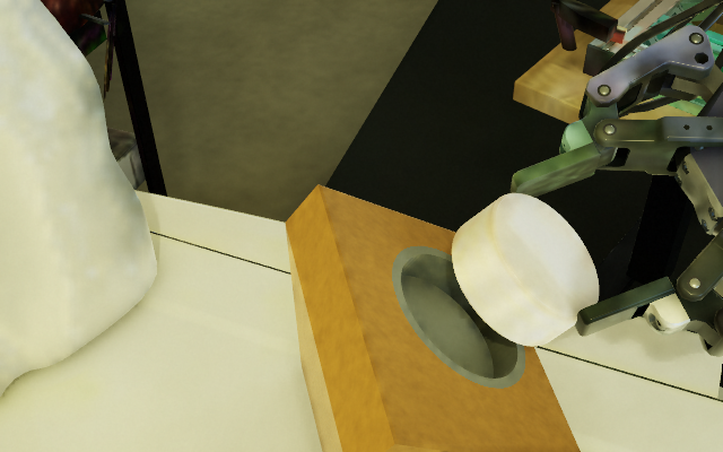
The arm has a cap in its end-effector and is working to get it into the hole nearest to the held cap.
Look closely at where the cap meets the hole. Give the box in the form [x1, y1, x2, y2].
[340, 190, 600, 450]
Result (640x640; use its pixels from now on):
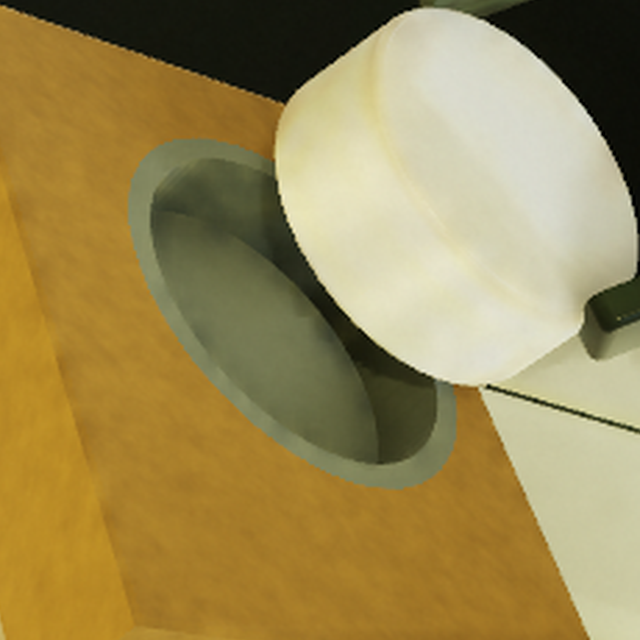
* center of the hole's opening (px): (297, 304)
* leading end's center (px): (406, 229)
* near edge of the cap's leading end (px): (326, 298)
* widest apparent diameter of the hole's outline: 375 px
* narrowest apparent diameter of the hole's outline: 185 px
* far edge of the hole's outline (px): (362, 247)
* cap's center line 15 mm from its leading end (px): (465, 187)
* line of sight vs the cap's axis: 56°
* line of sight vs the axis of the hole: 60°
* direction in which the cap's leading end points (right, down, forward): [-0.58, 0.52, 0.63]
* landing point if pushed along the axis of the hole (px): (331, 295)
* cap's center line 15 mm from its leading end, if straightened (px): (464, 177)
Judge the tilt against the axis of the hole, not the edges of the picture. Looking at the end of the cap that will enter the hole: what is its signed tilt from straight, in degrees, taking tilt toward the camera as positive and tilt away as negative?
-8°
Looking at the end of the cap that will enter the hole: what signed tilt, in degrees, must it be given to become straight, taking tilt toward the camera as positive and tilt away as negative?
8°
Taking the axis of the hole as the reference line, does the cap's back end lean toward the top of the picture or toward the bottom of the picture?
down
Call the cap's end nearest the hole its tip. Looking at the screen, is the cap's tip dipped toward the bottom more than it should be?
No
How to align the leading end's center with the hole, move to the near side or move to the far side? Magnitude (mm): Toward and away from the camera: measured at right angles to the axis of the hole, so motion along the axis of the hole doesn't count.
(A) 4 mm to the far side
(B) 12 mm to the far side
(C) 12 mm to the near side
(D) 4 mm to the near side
C
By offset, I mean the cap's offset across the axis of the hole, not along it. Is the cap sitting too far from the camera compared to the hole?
Yes
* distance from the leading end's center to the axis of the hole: 12 mm
